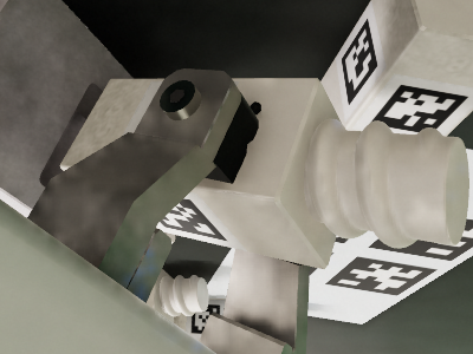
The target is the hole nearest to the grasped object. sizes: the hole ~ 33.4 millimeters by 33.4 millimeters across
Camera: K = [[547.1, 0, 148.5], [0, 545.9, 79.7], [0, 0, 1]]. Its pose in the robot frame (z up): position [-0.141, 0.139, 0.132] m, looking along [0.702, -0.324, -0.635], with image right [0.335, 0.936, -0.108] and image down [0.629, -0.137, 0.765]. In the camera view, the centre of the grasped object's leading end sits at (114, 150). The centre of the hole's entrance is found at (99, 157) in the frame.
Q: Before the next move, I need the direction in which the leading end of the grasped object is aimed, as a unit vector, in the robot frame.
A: [0.21, -0.92, -0.33]
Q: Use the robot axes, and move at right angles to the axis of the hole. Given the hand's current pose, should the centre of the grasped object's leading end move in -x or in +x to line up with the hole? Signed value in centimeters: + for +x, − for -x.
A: 0.31
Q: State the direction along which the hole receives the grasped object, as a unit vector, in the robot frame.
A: [0.19, -0.92, -0.34]
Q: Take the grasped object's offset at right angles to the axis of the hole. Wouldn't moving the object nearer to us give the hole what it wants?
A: No
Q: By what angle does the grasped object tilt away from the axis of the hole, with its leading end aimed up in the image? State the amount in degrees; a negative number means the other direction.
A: -1
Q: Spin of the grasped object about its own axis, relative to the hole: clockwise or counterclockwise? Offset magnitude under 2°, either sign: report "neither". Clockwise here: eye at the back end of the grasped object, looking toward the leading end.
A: Clockwise
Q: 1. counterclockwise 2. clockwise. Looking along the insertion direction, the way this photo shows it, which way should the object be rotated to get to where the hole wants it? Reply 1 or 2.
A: 1
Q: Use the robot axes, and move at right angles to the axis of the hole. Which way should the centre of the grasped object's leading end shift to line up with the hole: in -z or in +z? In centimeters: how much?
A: +z, 0.15 cm
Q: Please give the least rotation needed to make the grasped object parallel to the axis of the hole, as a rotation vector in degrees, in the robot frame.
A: [1, 0, -1]
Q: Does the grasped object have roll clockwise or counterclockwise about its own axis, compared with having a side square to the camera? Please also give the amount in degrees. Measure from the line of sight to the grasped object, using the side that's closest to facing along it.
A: Clockwise, 29°
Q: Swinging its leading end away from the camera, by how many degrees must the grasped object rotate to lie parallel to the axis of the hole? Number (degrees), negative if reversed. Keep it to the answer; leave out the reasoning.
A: 0
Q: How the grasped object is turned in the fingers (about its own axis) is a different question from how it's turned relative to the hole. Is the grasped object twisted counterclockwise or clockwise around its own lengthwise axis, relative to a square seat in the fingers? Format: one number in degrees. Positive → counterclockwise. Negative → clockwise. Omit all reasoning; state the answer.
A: -2
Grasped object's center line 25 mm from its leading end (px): (183, 158)
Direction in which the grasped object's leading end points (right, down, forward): [-0.76, 0.00, 0.65]
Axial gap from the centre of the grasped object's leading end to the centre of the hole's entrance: 0.76 cm
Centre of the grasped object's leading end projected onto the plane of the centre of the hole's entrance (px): (96, 148)
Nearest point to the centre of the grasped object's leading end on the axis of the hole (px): (118, 160)
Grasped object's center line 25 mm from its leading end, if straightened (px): (184, 160)
